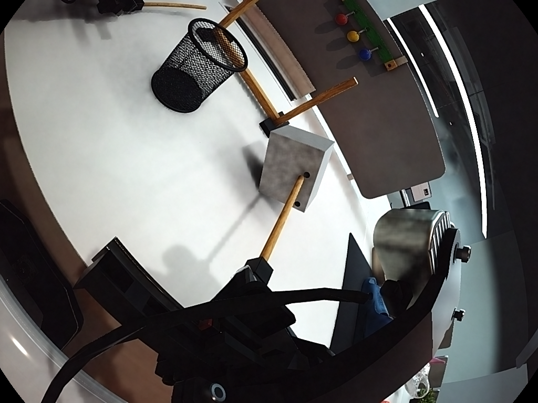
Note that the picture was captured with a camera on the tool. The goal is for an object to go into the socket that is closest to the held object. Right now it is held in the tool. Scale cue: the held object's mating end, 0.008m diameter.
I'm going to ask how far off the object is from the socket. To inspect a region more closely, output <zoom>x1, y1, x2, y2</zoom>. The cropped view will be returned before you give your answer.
<zoom>250, 120, 350, 220</zoom>
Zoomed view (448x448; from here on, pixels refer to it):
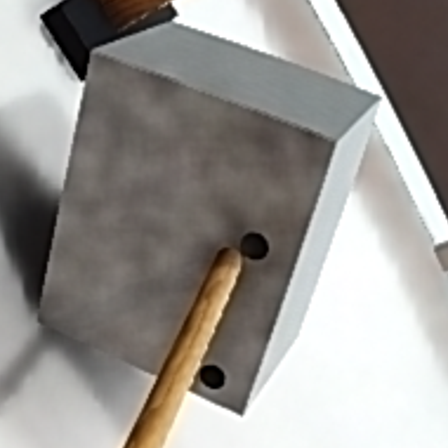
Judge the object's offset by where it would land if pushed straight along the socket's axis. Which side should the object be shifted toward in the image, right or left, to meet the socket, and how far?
Right, 6.7 mm
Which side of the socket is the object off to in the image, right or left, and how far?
Left, 6.7 mm
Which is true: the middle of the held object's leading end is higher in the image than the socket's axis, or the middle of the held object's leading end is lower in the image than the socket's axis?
lower
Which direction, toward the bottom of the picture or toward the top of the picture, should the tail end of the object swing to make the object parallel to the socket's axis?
up
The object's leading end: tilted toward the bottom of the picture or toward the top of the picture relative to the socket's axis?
up
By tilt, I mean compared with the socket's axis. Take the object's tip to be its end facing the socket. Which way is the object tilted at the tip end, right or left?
Left
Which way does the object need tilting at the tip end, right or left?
Right
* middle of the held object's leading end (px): (230, 257)
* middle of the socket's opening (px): (254, 246)
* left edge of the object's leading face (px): (217, 256)
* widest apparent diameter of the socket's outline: 30 px
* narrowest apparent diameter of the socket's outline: 26 px
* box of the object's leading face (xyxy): [217, 245, 243, 269]
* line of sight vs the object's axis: 28°
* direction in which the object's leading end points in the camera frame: [0.32, -0.52, 0.79]
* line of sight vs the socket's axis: 28°
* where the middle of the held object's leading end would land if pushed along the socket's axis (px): (232, 255)
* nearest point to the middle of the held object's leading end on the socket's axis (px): (252, 248)
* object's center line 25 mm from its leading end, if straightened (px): (199, 289)
